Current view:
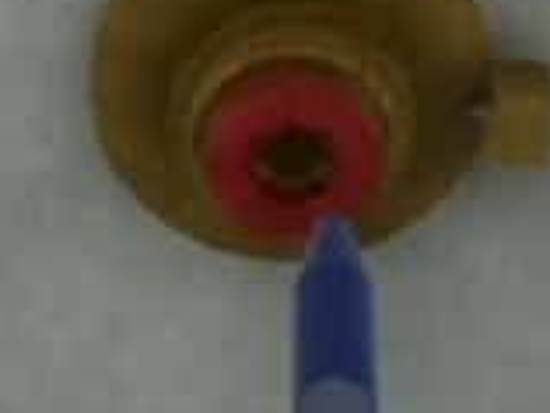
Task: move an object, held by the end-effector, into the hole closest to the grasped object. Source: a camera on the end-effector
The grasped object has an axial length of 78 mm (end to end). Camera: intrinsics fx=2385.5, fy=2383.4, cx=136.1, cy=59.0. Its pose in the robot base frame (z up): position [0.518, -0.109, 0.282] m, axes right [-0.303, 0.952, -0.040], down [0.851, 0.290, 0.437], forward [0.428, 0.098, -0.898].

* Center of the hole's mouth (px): [292, 171]
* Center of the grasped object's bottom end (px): [332, 227]
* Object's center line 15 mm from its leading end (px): [333, 319]
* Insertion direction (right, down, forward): [0.04, -0.44, 0.90]
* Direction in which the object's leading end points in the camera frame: [0.06, -0.51, 0.86]
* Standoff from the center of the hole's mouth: 8.3 mm
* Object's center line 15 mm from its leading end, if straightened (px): [337, 307]
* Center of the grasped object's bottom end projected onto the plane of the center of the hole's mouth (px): [329, 186]
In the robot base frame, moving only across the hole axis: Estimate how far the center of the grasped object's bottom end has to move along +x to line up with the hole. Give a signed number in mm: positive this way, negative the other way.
-0.5
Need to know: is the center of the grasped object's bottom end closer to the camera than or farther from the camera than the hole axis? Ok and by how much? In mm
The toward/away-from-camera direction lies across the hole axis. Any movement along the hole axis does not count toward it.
2.0 mm farther
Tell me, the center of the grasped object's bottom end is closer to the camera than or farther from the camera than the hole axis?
Farther
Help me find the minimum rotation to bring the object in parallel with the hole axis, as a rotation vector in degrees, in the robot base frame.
[0, -5, 0]
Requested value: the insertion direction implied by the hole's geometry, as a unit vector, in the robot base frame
[0.00, 0.00, -1.00]
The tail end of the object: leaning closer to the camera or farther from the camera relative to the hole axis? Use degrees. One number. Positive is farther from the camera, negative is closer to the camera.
5
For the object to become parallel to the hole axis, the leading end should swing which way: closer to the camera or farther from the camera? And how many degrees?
5 degrees farther
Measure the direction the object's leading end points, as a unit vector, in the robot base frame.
[-0.09, -0.01, -1.00]
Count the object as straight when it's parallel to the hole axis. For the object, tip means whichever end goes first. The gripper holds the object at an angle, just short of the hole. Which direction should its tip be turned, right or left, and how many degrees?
Left, 2 degrees
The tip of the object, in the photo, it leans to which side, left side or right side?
right
